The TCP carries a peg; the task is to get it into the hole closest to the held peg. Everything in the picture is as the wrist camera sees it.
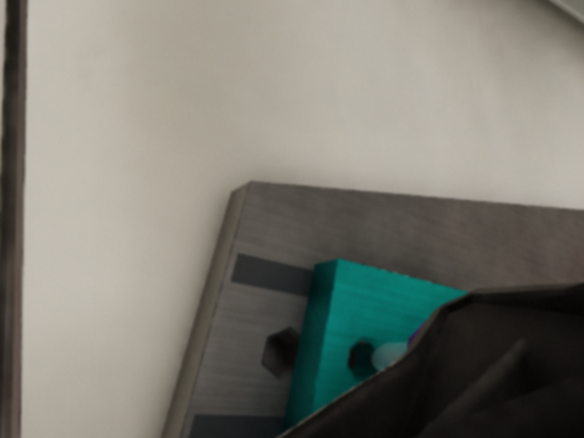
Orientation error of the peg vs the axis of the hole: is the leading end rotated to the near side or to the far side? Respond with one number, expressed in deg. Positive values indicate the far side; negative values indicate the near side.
0
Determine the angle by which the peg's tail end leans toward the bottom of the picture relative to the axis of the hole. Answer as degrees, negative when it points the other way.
0
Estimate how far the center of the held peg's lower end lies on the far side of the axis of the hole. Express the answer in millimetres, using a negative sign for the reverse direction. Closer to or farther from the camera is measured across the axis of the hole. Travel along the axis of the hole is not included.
1.8
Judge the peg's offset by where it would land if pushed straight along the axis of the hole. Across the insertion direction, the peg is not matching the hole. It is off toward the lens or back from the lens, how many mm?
Back from the lens, 1.8 mm.
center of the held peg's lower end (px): (378, 358)
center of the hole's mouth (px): (365, 358)
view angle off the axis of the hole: 34 deg
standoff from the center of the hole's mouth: 3.9 mm
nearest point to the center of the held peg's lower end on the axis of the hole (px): (373, 358)
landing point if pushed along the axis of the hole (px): (370, 358)
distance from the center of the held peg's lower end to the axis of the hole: 1.8 mm
